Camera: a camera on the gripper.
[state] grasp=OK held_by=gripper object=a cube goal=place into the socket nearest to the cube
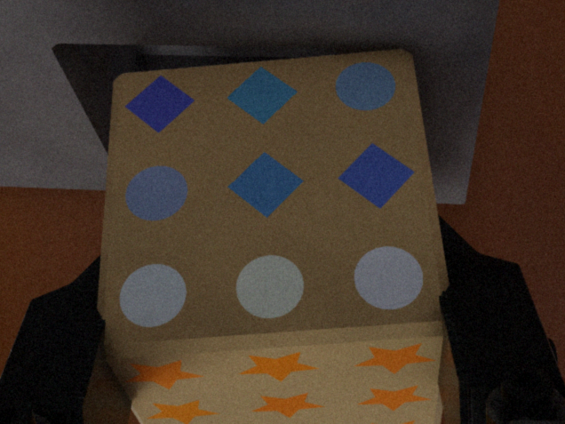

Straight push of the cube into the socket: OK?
Not yet. Tilt the cube's rear end 7° to the left and 7° away from the viewer, pivoting on its leading end. Shift the cube 1.3 cm to the left and 0.5 cm away from the viewer. Then push it straight in.
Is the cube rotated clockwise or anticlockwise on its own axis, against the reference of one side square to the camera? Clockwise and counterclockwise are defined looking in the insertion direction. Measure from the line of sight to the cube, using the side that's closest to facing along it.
anticlockwise
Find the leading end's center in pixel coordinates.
[273, 137]
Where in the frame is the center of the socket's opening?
[213, 117]
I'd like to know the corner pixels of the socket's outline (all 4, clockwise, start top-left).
[48, 43], [339, 48], [349, 178], [116, 170]
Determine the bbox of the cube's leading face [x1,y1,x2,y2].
[112, 41, 410, 212]
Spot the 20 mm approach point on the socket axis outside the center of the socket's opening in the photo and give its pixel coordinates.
[201, 207]
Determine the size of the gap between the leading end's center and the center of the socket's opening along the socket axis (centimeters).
0.5 cm
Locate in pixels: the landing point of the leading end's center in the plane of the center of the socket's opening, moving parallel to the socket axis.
[276, 112]
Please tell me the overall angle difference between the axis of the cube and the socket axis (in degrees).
9°
